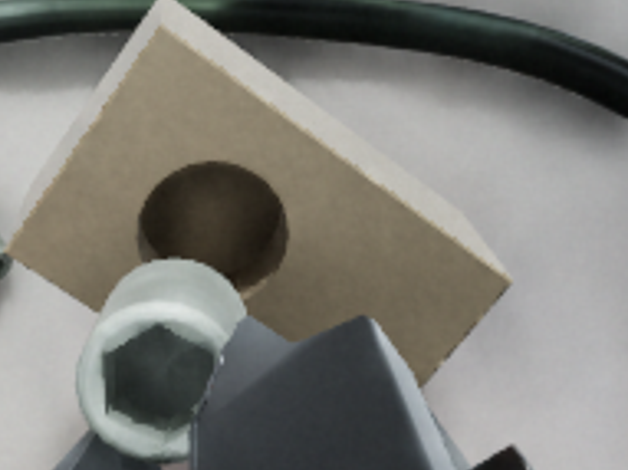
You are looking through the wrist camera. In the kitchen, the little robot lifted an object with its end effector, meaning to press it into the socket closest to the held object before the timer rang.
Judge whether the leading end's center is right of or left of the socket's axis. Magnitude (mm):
left, 4.3 mm

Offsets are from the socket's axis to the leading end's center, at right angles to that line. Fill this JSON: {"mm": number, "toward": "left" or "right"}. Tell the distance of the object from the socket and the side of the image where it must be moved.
{"mm": 4.3, "toward": "right"}

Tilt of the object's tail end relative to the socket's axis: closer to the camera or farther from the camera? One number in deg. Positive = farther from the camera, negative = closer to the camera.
-6.4

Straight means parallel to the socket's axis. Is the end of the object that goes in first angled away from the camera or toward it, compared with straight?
away

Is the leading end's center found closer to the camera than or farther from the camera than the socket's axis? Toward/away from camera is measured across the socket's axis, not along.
farther

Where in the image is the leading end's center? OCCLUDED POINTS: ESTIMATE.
(175, 328)

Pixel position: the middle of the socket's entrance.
(212, 235)

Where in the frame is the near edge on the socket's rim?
(208, 161)

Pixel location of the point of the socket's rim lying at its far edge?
(216, 307)

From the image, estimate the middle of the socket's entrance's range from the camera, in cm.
13.6 cm

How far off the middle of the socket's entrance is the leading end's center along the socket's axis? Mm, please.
22.9 mm

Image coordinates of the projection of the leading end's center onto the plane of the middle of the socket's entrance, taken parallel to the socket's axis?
(174, 252)
